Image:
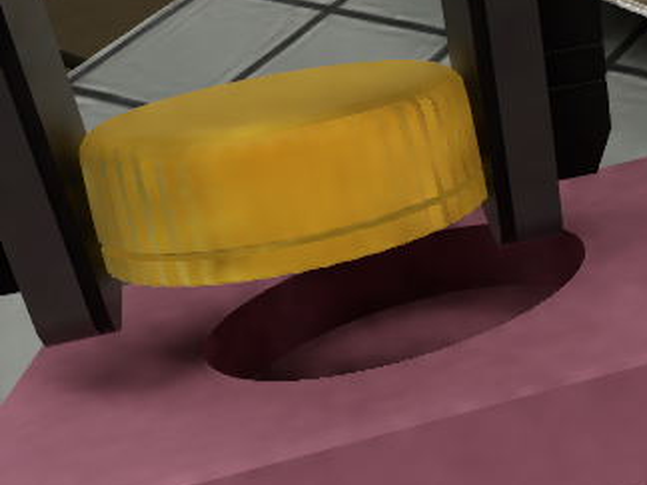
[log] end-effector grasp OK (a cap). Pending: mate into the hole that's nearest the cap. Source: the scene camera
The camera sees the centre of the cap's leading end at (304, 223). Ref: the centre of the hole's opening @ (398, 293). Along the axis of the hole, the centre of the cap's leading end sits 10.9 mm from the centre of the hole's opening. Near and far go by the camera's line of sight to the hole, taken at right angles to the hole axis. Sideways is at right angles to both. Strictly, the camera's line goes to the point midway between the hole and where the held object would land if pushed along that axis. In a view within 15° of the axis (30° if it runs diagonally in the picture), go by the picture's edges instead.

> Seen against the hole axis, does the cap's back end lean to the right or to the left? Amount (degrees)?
right, 4°

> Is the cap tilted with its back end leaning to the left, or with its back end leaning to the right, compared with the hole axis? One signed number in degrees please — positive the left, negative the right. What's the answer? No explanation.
-4

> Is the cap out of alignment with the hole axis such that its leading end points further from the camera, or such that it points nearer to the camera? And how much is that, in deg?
nearer, 1°

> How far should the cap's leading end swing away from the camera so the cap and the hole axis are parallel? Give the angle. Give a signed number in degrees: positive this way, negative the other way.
1

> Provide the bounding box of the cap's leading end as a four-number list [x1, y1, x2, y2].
[105, 171, 490, 288]

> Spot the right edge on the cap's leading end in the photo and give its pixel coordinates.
(488, 184)

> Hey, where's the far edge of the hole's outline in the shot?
(379, 244)

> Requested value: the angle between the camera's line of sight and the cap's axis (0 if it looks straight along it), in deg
77°

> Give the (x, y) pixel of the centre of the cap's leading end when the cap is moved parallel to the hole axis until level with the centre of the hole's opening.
(334, 316)
